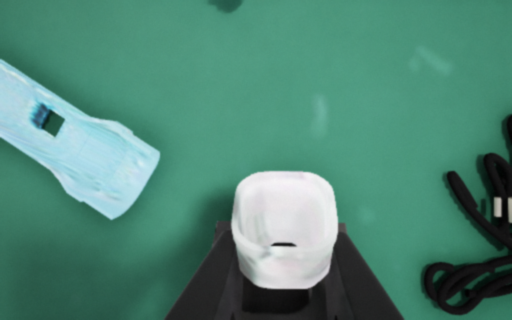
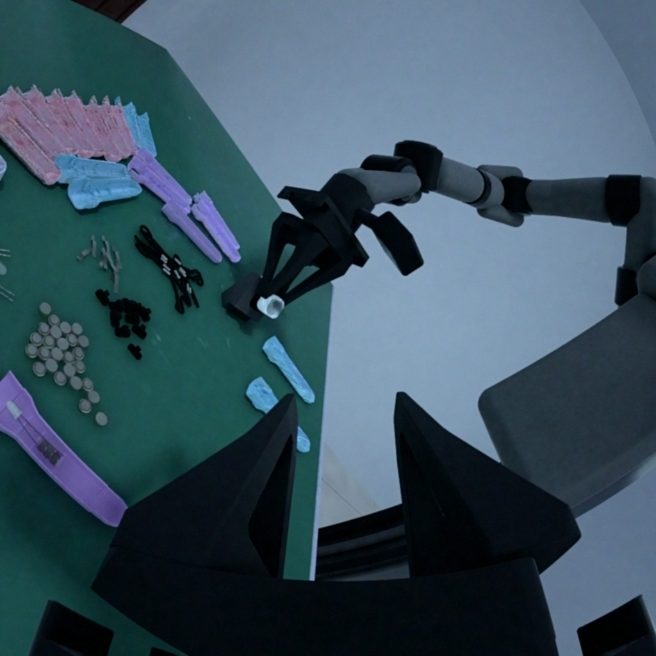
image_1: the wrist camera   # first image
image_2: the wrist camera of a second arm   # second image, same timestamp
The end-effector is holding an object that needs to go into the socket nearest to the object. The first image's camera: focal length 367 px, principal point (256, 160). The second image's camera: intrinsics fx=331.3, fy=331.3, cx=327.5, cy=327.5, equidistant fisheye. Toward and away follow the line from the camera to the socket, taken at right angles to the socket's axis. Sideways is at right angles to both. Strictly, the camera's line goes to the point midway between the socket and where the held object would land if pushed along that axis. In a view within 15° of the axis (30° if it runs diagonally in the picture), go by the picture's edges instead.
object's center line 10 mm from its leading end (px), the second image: (270, 305)
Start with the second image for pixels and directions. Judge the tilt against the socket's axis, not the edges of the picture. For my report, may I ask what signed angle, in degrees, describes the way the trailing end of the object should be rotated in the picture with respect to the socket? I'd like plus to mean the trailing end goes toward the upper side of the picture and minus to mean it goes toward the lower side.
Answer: -7.6°
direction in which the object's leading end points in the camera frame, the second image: [-0.71, -0.34, 0.62]
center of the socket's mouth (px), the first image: (269, 275)
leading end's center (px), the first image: (283, 255)
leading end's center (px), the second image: (264, 302)
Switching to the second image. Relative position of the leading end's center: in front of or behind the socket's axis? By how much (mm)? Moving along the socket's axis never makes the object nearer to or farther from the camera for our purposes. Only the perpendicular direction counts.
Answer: 3.4 mm in front
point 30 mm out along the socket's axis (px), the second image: (275, 314)
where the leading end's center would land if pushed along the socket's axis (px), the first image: (283, 285)
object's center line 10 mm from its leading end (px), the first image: (284, 228)
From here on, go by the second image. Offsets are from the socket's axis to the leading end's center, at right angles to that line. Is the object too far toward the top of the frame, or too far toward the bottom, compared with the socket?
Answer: Too far toward the top
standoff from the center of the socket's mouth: 10.9 mm
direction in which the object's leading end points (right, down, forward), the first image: [0.05, 0.73, 0.68]
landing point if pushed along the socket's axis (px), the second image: (259, 297)
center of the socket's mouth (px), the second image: (259, 301)
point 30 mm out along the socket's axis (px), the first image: (267, 179)
